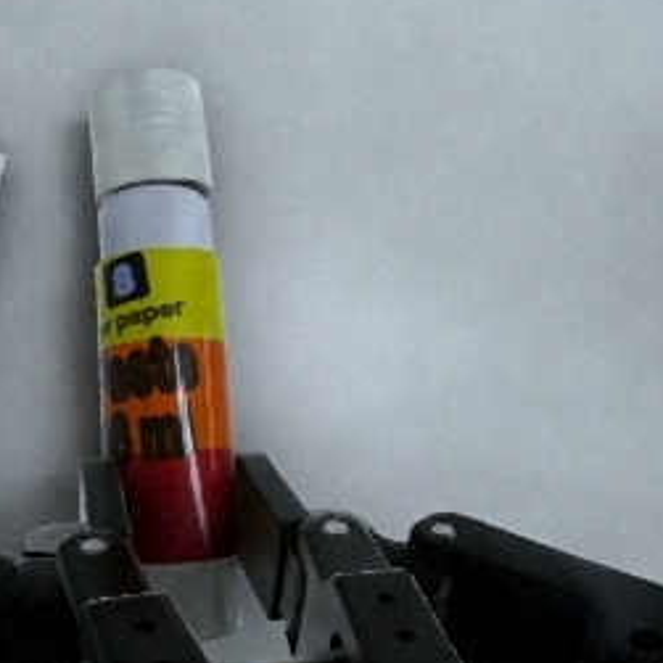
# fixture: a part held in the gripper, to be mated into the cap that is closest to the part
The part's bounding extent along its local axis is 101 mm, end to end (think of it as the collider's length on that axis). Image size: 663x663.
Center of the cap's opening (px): [154, 198]
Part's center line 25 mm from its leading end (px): [159, 302]
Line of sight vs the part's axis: 69.6 deg
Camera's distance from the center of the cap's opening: 18.8 cm
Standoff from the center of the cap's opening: 1.3 mm
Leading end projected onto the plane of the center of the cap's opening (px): [152, 196]
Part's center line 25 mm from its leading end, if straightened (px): [162, 303]
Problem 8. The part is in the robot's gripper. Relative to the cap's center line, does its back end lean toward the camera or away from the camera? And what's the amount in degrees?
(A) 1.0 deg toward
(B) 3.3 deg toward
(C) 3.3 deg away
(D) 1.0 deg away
B
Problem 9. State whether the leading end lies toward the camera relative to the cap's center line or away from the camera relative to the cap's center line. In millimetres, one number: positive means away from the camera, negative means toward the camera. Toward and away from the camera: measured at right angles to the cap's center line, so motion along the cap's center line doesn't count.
-1.5
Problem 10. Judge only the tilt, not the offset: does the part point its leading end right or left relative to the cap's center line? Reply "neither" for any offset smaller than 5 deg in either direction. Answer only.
neither
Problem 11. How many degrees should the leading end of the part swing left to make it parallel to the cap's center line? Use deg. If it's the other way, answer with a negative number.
1.4
